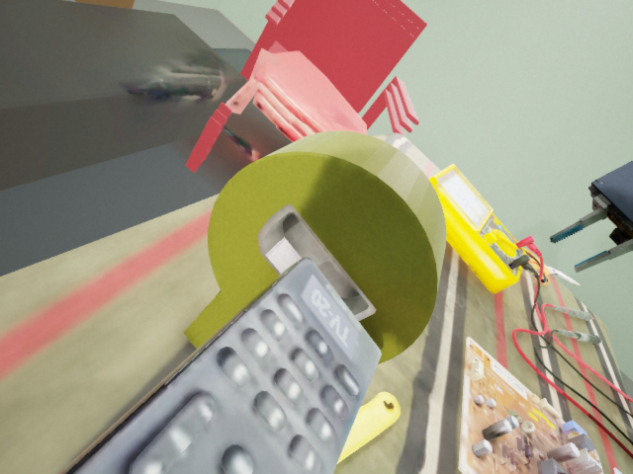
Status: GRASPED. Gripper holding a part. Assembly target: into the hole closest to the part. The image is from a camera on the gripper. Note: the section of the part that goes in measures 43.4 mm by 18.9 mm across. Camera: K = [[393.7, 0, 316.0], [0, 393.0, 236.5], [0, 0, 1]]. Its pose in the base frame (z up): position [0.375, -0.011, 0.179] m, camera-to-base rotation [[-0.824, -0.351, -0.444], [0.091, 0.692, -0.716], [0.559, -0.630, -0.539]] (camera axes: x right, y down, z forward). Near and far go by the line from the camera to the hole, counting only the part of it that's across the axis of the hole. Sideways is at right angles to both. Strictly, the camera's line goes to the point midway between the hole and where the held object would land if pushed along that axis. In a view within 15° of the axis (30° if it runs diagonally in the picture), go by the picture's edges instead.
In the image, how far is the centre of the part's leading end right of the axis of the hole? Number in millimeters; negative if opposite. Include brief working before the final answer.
Leading end at (326, 314), hole at (310, 273)
Gap along the axis ≈ 17.6 mm
Pushed straight in, it lands at (341, 288)
Its miss has a component of 34.3 px right
Scale that way ≈ 2.57 px/mm
Offset = 34.3 / 2.57 = 13.3 mm
Answer: +13.3
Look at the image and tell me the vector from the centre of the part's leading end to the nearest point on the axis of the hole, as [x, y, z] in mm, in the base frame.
[10.9, -6.7, -4.3]
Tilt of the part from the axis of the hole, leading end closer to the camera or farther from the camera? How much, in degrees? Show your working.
If it were straight, the part would be seen about 41° from end-on
It's seen about 40° from end-on
Its rear end leans 41 - 40 = 1° closer to the camera, so its leading end points farther from the camera
Answer: farther, 1°
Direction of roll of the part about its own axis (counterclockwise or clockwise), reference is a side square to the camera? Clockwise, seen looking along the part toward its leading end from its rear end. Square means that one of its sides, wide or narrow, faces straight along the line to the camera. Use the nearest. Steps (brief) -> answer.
Across its leading end, its midline runs from (289, 266) to (362, 362)
Square to the camera, that would run from (277, 279) to (377, 351)
So it's rolled about 21° clockwise
Answer: clockwise
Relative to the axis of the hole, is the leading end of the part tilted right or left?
right
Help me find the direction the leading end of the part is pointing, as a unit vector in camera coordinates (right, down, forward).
[0.39, -0.36, 0.85]
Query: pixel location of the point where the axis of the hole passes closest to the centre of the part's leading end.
(292, 297)
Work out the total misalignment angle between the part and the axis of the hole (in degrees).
3°
